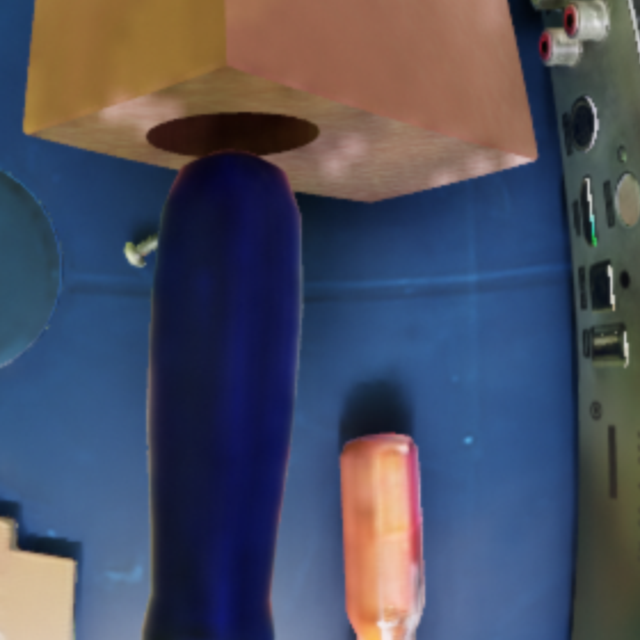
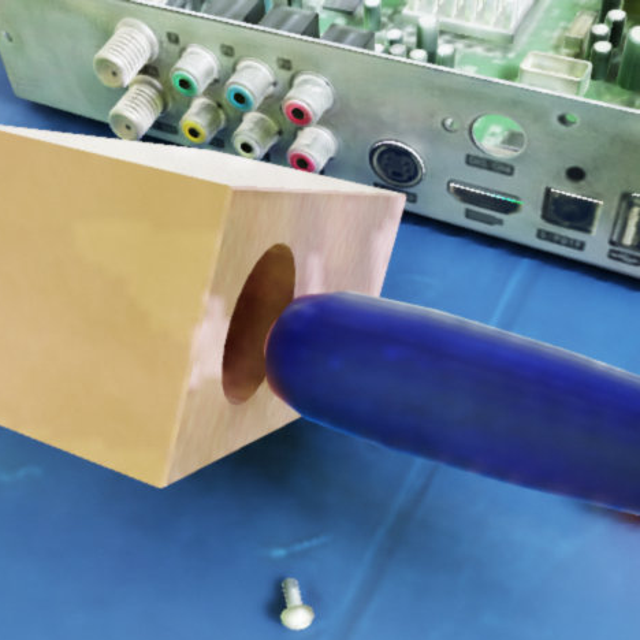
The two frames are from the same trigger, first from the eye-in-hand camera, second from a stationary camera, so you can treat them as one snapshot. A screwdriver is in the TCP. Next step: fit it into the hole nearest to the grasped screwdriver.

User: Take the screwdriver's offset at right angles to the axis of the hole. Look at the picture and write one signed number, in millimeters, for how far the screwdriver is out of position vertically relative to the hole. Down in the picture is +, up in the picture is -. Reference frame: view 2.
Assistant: +1.4 mm

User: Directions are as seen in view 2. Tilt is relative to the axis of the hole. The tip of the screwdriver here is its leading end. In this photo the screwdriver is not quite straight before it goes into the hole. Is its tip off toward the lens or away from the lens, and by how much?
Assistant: Away from the lens, 9°

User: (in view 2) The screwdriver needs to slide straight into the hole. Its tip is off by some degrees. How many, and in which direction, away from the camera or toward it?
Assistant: 9 degrees, away from the camera.

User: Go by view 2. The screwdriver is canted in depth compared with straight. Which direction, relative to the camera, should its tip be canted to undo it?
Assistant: Toward the camera

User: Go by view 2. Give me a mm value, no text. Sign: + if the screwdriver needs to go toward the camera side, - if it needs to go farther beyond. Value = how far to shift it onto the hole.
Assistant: 2.5

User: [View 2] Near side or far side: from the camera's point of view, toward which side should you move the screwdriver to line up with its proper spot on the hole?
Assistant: Near side

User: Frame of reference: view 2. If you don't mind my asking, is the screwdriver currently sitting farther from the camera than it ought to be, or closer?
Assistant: farther
